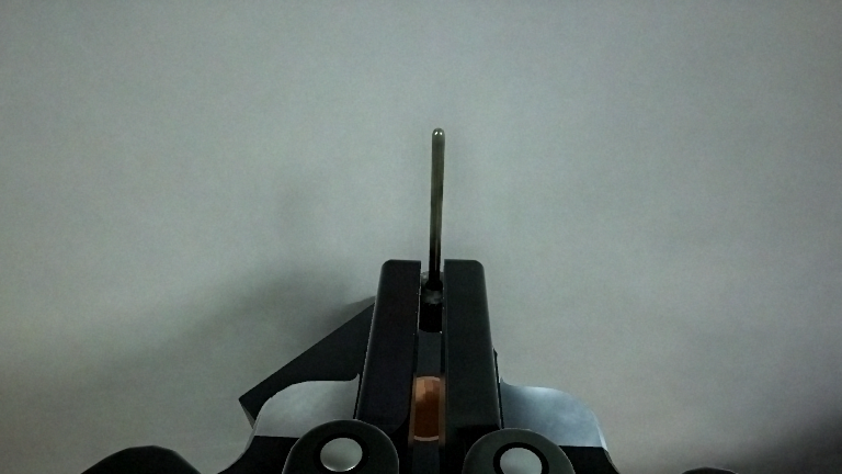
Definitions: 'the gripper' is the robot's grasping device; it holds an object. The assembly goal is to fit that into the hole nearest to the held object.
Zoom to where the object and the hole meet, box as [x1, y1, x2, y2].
[240, 94, 620, 474]
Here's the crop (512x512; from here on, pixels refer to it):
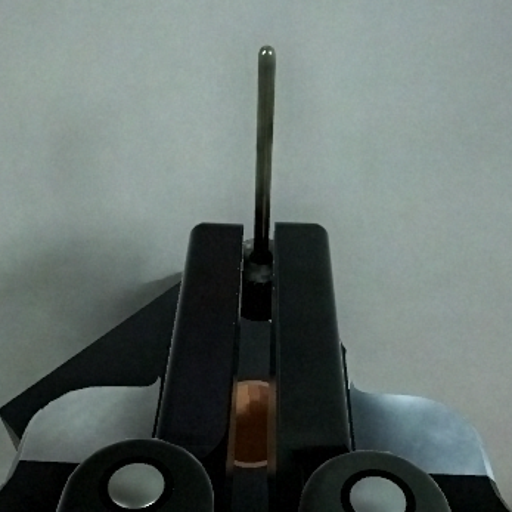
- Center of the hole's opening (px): x=251, y=422
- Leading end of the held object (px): x=259, y=299
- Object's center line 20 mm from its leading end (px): x=263, y=186
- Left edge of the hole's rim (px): x=207, y=425
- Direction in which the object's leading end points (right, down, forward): [-0.01, 0.73, 0.68]
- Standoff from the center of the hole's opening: 0.017 m
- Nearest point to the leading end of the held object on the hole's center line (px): x=245, y=351
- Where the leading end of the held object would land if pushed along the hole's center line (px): x=263, y=372
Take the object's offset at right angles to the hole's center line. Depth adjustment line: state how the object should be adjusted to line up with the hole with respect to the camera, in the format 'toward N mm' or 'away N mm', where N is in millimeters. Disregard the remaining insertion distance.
toward 8 mm
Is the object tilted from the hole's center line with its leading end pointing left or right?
Left
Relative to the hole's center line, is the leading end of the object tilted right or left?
Left
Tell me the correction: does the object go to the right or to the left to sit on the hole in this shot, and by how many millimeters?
To the left, 2 millimeters
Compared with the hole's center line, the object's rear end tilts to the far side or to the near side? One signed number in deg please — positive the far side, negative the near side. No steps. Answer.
2
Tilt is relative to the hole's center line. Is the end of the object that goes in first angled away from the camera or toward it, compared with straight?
toward
